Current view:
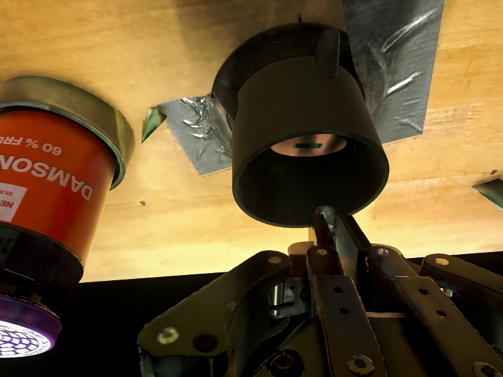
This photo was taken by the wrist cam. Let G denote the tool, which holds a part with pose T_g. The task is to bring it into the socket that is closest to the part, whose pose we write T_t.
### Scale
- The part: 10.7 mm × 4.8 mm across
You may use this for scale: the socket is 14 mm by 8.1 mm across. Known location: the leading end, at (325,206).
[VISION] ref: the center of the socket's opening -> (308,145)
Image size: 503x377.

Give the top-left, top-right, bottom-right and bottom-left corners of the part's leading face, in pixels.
(315,206), (320,204), (335,206), (330,207)
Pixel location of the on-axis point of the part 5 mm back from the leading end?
(325,215)
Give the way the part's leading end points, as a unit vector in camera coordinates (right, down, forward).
[0.02, -0.98, 0.20]
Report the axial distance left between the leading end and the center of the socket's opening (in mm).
34.2 mm
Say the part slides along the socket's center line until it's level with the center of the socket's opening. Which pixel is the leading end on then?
(323,143)
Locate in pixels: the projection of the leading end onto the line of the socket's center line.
(309,207)
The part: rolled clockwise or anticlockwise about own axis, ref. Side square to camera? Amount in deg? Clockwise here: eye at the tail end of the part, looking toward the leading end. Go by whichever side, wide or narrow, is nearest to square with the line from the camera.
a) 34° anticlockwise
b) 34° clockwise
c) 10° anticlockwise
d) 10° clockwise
b
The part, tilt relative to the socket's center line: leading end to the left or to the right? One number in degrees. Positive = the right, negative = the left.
0
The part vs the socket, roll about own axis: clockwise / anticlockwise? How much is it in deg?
Clockwise, 22°
